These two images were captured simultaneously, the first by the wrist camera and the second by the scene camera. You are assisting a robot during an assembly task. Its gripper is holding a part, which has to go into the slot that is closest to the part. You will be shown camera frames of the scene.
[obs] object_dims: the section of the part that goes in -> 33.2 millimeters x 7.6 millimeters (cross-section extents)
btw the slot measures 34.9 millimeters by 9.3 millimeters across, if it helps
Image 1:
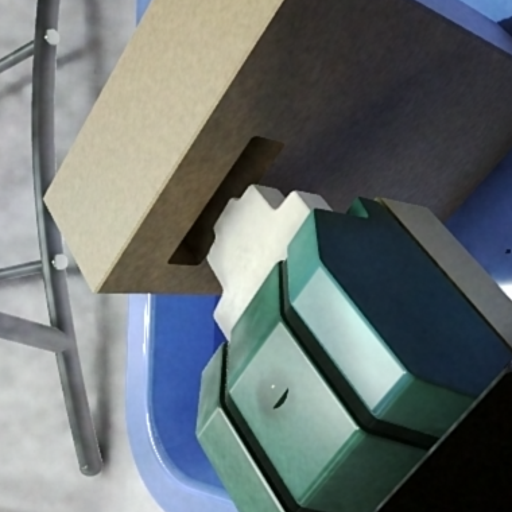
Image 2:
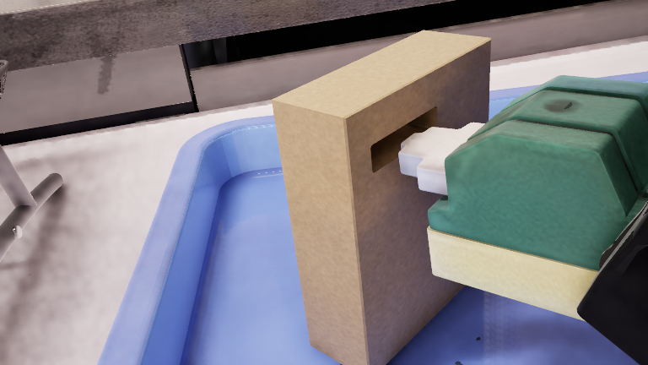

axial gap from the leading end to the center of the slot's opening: 1.3 mm
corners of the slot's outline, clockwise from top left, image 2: (370, 146), (437, 105), (437, 131), (372, 174)
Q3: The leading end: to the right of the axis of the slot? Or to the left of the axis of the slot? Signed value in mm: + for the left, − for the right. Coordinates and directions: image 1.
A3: -0.8
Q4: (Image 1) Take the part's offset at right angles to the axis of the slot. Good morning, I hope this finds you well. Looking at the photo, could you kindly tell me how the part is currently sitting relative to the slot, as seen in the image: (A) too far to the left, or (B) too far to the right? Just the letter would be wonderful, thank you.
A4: B
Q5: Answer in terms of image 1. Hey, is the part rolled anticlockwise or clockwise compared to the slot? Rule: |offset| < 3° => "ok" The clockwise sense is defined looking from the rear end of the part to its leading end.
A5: ok
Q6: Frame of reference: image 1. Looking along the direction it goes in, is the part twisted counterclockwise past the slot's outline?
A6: Yes.
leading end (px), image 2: (408, 148)
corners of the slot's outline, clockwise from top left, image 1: (253, 135), (286, 143), (199, 265), (165, 264)
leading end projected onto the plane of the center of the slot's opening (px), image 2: (404, 147)
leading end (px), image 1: (234, 214)
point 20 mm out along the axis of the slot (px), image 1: (272, 275)
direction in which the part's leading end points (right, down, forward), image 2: [-0.76, -0.17, 0.63]
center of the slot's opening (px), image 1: (224, 205)
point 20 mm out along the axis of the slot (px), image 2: (462, 152)
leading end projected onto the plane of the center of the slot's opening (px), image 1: (231, 210)
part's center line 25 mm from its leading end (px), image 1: (292, 297)
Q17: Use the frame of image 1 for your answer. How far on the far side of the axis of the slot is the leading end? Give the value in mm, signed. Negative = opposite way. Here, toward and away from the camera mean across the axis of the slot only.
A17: 2.9
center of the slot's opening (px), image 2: (406, 138)
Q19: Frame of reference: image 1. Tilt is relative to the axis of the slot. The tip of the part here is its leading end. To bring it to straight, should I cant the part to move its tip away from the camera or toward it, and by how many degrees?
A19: Tip toward the camera, 5°
